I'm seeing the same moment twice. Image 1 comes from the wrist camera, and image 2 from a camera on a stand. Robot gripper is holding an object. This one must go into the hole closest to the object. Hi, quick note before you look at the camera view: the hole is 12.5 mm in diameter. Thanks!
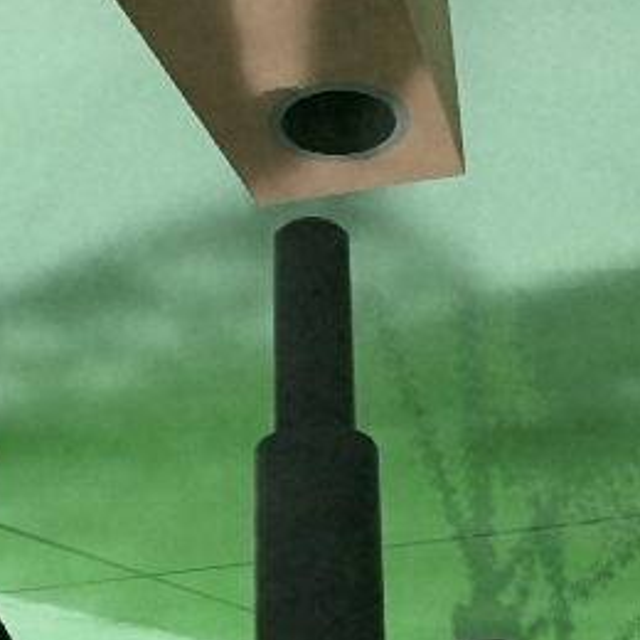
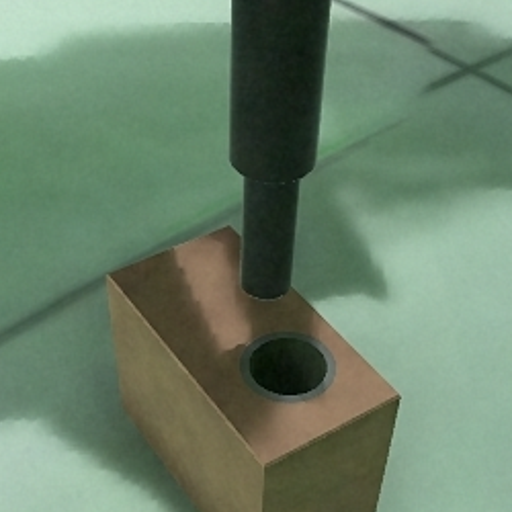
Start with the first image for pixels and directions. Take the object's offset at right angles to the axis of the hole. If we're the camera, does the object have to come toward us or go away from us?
away from us

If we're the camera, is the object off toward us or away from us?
toward us

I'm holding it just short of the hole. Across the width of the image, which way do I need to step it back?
To the right.
